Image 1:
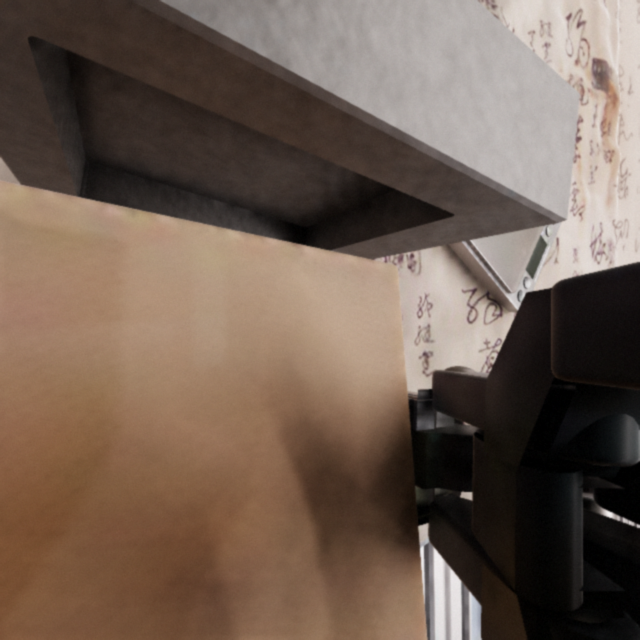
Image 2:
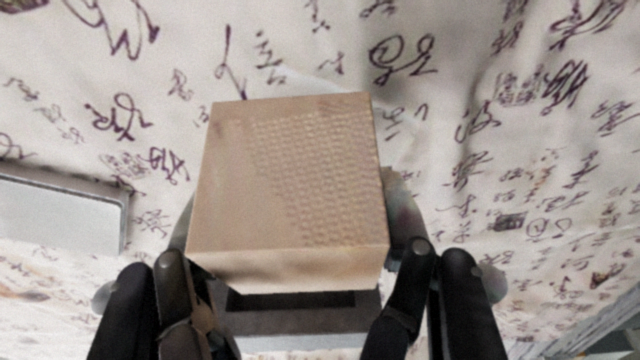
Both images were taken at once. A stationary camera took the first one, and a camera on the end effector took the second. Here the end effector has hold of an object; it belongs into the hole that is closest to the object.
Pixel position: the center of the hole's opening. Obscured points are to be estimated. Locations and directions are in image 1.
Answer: (240, 207)
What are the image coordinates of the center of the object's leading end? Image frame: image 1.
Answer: (184, 286)
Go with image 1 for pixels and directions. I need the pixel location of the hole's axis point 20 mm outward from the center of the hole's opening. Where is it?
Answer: (226, 301)
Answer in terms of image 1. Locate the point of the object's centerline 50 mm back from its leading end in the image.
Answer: (172, 566)
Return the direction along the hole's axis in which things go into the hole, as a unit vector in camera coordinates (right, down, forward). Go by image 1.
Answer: [0.13, -0.99, 0.05]
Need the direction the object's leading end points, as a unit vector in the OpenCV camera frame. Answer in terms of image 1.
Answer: [-0.03, -0.98, 0.20]
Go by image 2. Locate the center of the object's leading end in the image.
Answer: (307, 228)
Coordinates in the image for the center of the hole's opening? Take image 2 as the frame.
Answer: (292, 250)
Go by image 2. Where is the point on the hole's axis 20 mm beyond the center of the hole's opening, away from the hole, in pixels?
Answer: (289, 229)
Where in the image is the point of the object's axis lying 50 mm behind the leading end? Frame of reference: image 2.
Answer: (291, 176)
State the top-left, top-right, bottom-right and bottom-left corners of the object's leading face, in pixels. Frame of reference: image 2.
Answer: (251, 178), (363, 172), (376, 289), (240, 294)
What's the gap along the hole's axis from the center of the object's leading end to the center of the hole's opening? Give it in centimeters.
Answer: 1.84 cm
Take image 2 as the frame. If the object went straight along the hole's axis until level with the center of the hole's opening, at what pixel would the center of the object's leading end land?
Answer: (308, 247)
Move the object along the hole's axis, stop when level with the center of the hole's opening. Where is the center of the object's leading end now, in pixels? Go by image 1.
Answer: (198, 196)
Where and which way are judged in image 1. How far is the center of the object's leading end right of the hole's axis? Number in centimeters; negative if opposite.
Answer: -0.84
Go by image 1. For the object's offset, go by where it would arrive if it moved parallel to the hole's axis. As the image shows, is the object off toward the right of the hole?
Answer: No
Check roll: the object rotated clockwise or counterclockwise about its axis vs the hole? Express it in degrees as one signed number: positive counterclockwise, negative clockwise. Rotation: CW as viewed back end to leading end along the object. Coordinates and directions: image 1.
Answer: -1
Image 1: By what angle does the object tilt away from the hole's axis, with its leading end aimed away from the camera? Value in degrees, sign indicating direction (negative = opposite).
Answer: 11
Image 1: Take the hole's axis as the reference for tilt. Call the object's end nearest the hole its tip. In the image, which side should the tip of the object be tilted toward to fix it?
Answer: Right
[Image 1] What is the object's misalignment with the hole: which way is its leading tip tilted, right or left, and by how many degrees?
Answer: Left, 6 degrees
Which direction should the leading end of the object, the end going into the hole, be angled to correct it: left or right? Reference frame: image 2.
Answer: left
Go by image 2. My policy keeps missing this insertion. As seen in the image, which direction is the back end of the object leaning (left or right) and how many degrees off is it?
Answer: Left, 5 degrees
